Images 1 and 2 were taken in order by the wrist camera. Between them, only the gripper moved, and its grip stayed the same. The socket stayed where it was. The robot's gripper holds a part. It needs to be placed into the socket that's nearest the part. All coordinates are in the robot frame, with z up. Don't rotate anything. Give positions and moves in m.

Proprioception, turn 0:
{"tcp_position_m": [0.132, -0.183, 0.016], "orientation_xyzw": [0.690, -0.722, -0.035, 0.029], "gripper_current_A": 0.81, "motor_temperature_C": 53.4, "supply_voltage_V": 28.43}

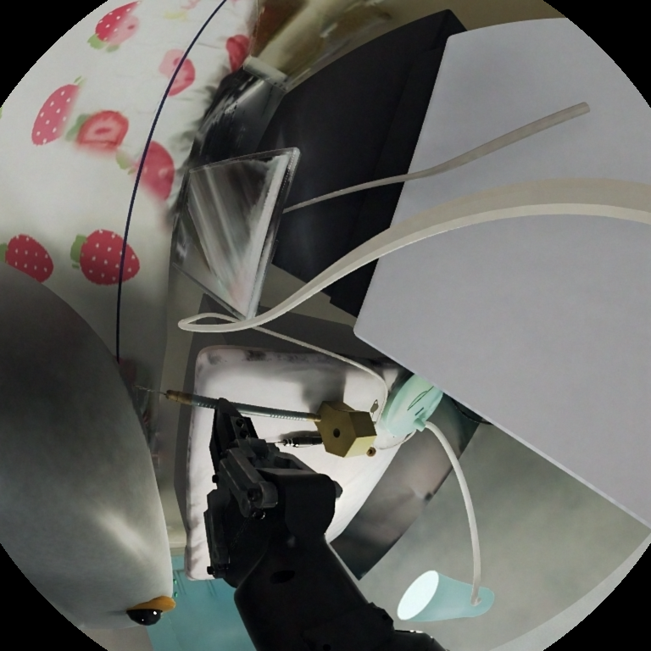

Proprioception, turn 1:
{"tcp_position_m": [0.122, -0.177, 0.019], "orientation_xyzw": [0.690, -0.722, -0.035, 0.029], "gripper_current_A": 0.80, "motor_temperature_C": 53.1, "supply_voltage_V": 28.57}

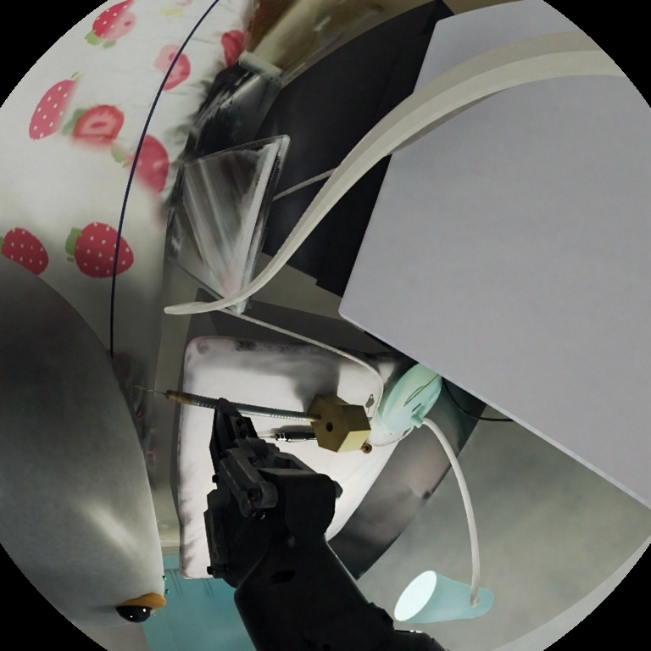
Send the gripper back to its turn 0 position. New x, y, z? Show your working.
Now at [0.122, -0.177, 0.019]
Move by [0.010, -0.006, -0.003]
x: 0.122 + 0.010 = 0.132
y: -0.177 - 0.006 = -0.183
z: 0.019 - 0.003 = 0.016
Answer: [0.132, -0.183, 0.016]
